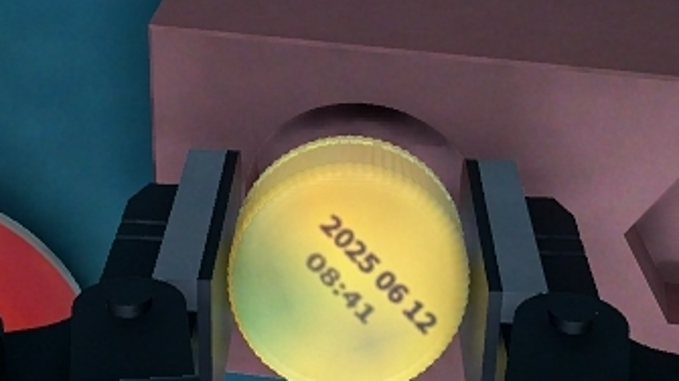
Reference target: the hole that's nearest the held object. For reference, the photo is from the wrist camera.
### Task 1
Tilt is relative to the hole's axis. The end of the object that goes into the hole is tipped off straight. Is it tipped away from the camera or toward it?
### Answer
away
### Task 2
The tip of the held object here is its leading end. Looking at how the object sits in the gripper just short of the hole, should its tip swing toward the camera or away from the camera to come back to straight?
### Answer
Its tip should swing 21° toward the camera.
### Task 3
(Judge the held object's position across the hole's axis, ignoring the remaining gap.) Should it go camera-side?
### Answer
No.
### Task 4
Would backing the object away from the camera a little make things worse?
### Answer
No
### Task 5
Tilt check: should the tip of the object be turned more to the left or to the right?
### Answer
right
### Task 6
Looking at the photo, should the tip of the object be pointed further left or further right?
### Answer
It should be pointed further right.
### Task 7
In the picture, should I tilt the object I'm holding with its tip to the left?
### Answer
No
